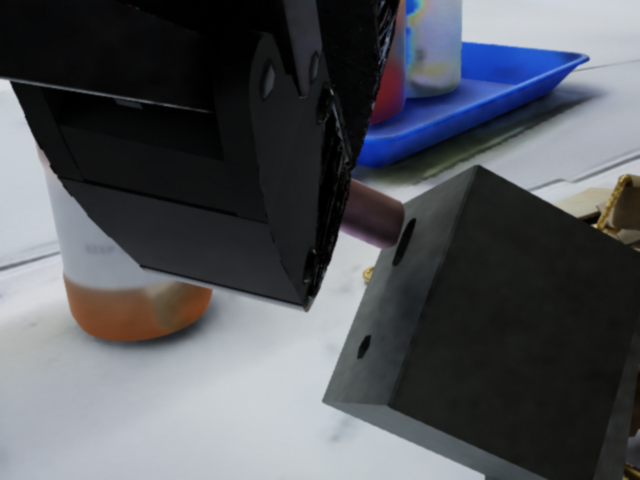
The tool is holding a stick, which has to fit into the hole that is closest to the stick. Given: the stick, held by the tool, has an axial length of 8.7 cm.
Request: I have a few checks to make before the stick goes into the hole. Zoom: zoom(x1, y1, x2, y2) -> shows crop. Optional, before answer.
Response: zoom(330, 180, 450, 300)
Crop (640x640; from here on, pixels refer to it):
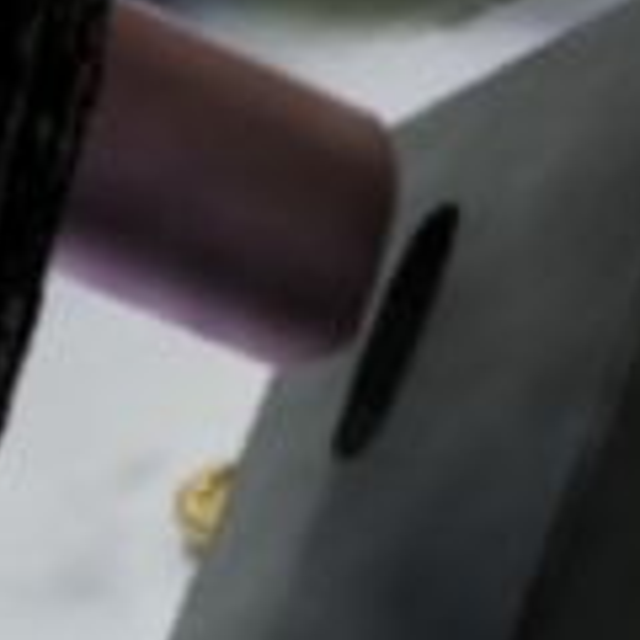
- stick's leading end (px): (362, 256)
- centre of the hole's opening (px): (395, 332)
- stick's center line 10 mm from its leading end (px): (167, 168)
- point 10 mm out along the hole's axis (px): (195, 231)
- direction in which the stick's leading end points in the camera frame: [0.86, 0.37, 0.35]
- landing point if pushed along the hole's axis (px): (423, 287)
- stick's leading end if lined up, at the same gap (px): (334, 301)
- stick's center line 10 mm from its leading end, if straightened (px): (161, 154)
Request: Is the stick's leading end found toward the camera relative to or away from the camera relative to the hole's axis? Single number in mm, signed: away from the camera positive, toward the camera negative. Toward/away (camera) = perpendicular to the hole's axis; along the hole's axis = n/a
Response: -0.7
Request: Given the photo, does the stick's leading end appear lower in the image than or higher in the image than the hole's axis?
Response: higher
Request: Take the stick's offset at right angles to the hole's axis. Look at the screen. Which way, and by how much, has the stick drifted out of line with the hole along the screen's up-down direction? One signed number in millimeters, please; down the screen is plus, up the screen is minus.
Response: -2.3 mm
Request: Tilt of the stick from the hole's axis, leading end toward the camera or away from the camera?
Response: away
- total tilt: 9 degrees
